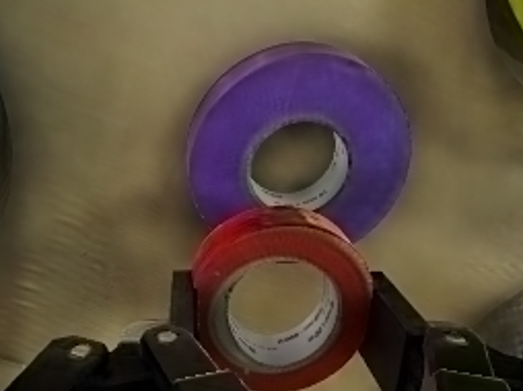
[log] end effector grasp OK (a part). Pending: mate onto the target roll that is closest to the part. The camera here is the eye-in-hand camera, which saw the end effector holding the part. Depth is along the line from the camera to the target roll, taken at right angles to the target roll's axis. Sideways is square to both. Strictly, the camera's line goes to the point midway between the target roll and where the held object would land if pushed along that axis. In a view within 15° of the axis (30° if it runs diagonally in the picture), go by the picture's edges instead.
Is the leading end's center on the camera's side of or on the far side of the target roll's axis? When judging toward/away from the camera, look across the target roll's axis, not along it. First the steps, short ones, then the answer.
Leading end at (272, 288), target roll at (299, 170)
Gap along the axis ≈ 38.7 mm
Pushed straight on, it lands at (257, 227)
Its miss has a component of 40.4 px away from the camera
Scale that way ≈ 2.59 px/mm
Offset = 40.4 / 2.59 = 15.6 mm
Answer: far side
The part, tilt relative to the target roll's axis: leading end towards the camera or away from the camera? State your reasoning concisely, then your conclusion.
If it were straight, the part would be seen about 35° from end-on
It's seen about 28° from end-on
Its tail end leans 35 - 28 = 7° towards the camera, so its leading end points away from the camera
Answer: away
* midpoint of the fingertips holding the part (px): (271, 296)
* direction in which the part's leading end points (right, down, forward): [0.02, -0.43, 0.90]
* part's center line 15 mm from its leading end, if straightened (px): (279, 318)
